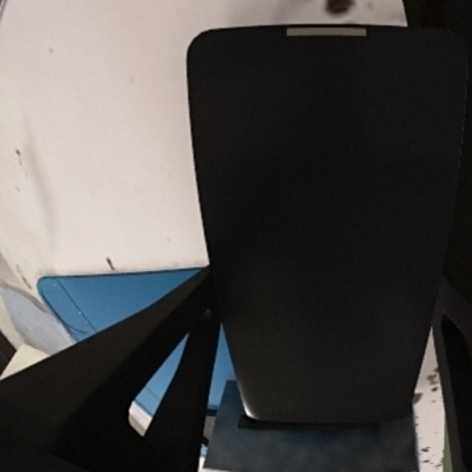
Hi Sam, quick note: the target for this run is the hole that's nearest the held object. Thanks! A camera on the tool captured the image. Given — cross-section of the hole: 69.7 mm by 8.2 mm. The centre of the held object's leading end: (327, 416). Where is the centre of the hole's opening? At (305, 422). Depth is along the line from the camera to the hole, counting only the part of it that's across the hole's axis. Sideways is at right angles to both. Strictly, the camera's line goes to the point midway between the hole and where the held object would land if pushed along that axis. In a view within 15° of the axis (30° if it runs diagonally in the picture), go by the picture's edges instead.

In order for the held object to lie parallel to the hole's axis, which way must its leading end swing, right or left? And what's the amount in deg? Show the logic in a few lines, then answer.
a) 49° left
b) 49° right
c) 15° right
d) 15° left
Leading end at (327, 416)
50 mm back along its center line: (326, 342)
If it were straight, that would be at (290, 356)
The difference has a component of 38.1 px right
At about 2.91 px/mm, that's 38.1 / 2.91 = 13.1 mm
Its back end leans asin(13.1 / 50) = 15° that way, so its leading end points left
Answer: c
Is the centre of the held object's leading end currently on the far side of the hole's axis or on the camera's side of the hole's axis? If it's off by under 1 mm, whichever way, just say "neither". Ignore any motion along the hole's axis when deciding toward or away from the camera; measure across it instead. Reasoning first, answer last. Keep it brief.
Leading end at (327, 416), hole at (305, 422)
Gap along the axis ≈ 10.3 mm
Pushed straight in, it lands at (332, 425)
Its miss has a component of 16.1 px towards the camera
Scale that way ≈ 1.82 px/mm
Offset = 16.1 / 1.82 = 8.8 mm
Answer: camera's side
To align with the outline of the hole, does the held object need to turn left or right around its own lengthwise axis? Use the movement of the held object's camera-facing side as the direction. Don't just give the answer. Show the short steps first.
Across its leading end, its midline runs from (255, 413) to (399, 414)
Matched to the hole, that would run from (255, 409) to (400, 417)
So it's rolled about 4° right
Answer: left
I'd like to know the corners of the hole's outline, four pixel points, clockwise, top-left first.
(240, 414), (380, 410), (380, 426), (237, 428)
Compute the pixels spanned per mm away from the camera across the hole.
1.8
